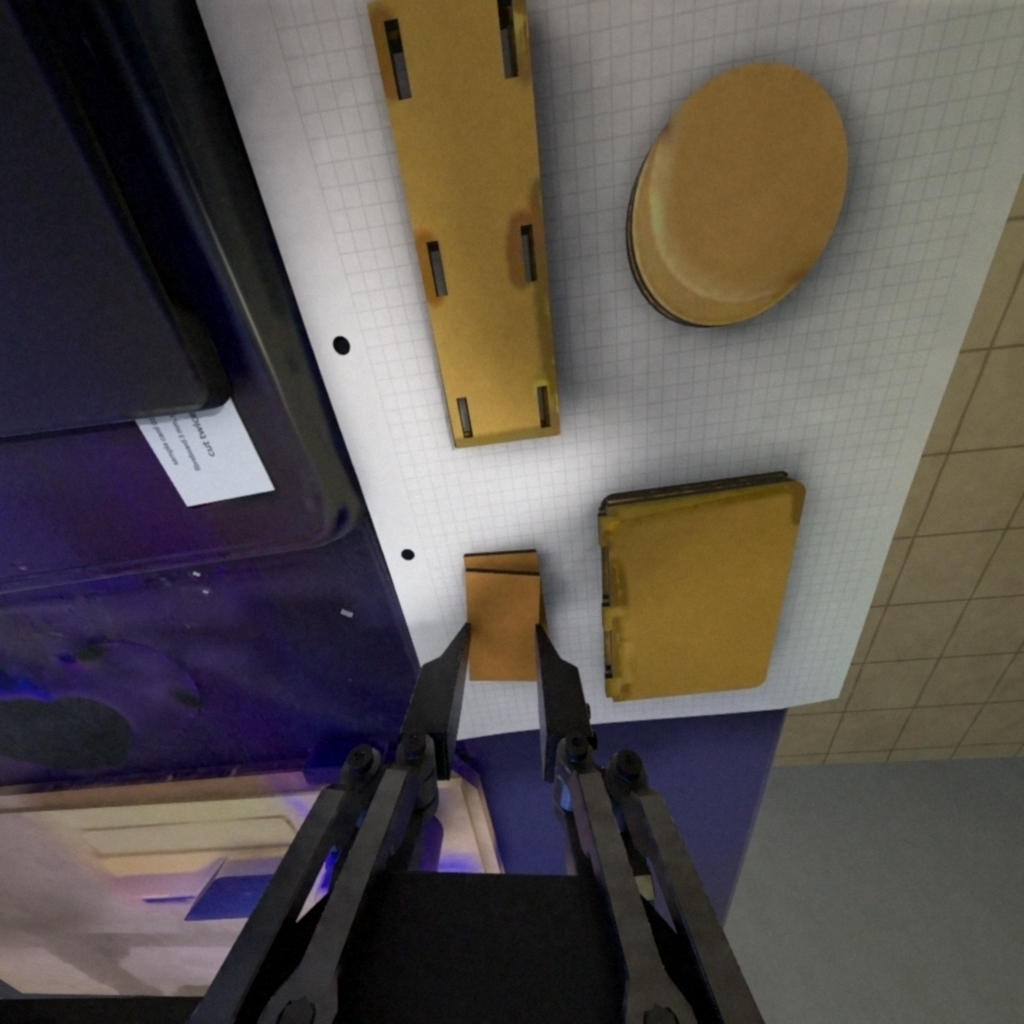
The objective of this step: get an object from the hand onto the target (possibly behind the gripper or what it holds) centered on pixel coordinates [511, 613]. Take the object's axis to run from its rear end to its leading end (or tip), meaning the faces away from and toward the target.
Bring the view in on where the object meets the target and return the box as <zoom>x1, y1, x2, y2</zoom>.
<zoom>370, 470, 620, 720</zoom>
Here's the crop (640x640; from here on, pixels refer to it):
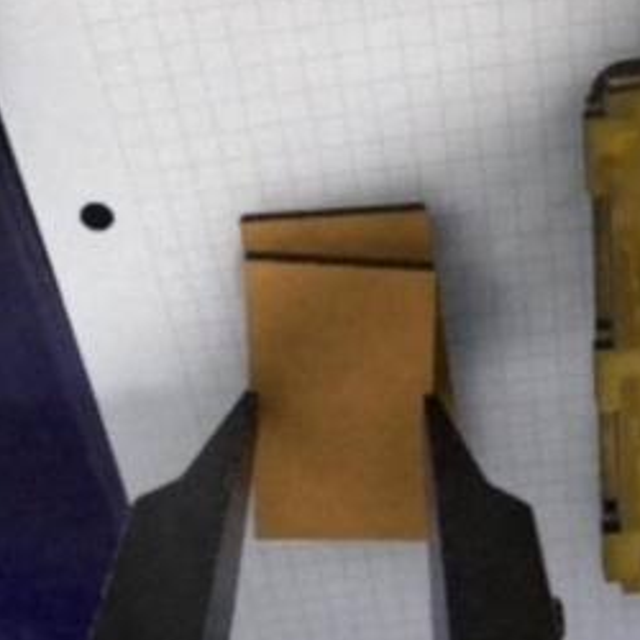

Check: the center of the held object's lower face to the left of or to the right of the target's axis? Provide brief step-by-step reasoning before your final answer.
Leading end at (343, 401), target at (361, 366)
Gap along the axis ≈ 1.1 mm
Pushed straight on, it lands at (343, 397)
Its miss has a component of 16.2 px to the left
Scale that way ≈ 5.69 px/mm
Offset = 16.2 / 5.69 = 2.8 mm
So: left

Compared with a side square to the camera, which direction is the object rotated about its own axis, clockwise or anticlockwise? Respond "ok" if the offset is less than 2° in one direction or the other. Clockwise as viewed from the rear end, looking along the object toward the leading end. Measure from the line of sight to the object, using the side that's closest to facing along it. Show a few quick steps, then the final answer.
Across its leading end, its midline runs from (252, 399) to (435, 404)
Square to the camera, that would run from (252, 397) to (435, 405)
So it's rolled about 1° anticlockwise
So: ok

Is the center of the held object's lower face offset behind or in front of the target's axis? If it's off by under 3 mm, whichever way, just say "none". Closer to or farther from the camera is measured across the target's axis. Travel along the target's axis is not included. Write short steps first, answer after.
Leading end at (343, 401), target at (361, 366)
Gap along the axis ≈ 1.1 mm
Pushed straight on, it lands at (343, 397)
Its miss has a component of 31.6 px away from the viewer
Scale that way ≈ 4.48 px/mm
Offset = 31.6 / 4.48 = 7.1 mm
So: behind

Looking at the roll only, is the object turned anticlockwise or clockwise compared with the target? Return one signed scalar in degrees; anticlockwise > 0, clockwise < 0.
-8

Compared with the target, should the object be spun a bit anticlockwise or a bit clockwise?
anticlockwise
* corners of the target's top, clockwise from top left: (237, 224), (438, 203), (467, 489), (295, 503)
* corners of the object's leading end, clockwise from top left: (246, 250), (445, 255), (425, 530), (256, 525)
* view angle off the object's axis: 43°
